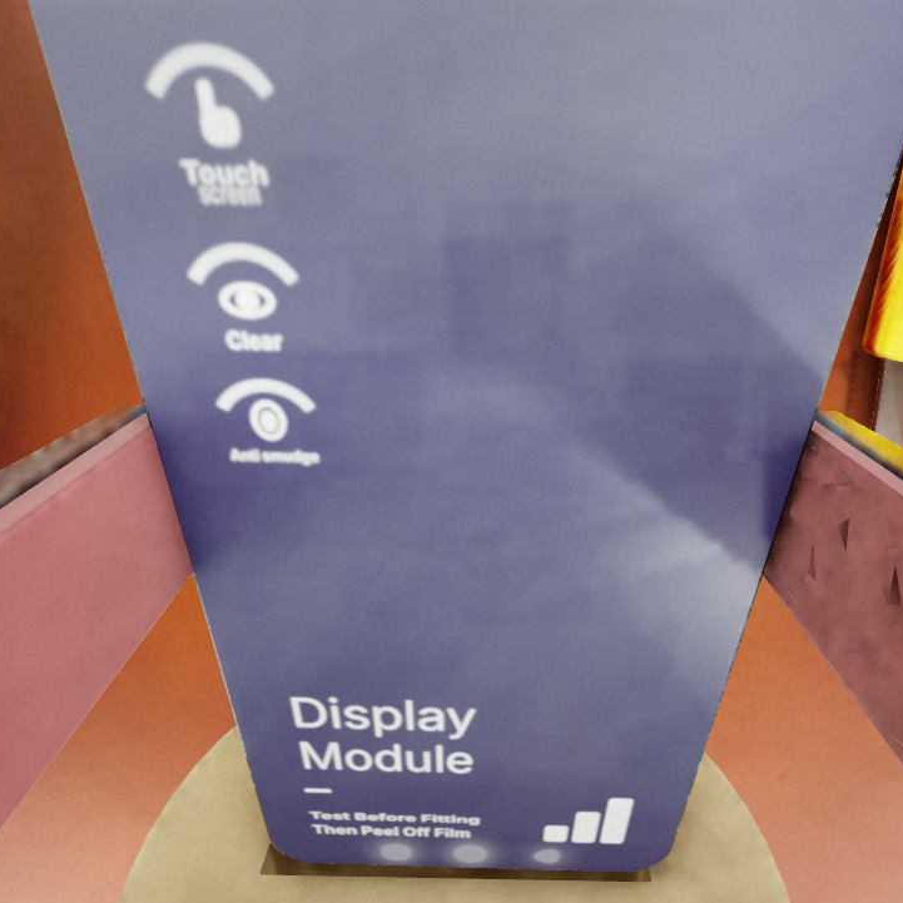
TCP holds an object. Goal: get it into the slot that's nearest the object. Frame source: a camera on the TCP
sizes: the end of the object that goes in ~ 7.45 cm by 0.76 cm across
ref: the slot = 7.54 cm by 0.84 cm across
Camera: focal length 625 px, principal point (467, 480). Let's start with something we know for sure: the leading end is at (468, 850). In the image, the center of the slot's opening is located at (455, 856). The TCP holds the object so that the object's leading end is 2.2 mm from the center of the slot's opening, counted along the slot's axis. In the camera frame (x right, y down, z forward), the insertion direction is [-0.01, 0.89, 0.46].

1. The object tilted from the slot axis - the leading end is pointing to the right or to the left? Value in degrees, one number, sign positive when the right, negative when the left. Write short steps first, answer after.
Leading end at (468, 850)
50 mm back along its center line: (472, 675)
If it were straight, that would be at (471, 656)
The difference has a component of 1.1 px to the right
At about 6.39 px/mm, that's 1.1 / 6.39 = 0.2 mm
Its tail end leans asin(0.2 / 50) = 0° that way
Final answer: 0

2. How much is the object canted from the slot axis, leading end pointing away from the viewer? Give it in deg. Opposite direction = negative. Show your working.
If it were straight, the object would be seen about 32° from end-on
It's seen about 28° from end-on
Its tail end leans 32 - 28 = 4° toward the viewer, so its leading end points away from the viewer
Final answer: 4

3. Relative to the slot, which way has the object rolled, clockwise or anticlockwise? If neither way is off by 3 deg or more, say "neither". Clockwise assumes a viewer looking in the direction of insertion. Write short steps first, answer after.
Across its leading end, its midline runs from (299, 845) to (639, 855)
Matched to the slot, that would run from (299, 846) to (639, 853)
So it's rolled about 0°
Final answer: neither

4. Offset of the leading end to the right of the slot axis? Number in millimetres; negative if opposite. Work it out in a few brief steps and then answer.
Leading end at (468, 850), slot at (455, 856)
Gap along the axis ≈ 2.2 mm
Pushed straight in, it lands at (468, 856)
Its miss has a component of 13.1 px to the right
Scale that way ≈ 5.06 px/mm
Offset = 13.1 / 5.06 = 2.6 mm
Final answer: 2.6

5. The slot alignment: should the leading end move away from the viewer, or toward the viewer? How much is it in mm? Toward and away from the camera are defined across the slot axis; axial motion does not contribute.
0.0 mm
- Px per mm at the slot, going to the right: 5.1
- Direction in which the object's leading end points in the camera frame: [-0.01, 0.85, 0.53]
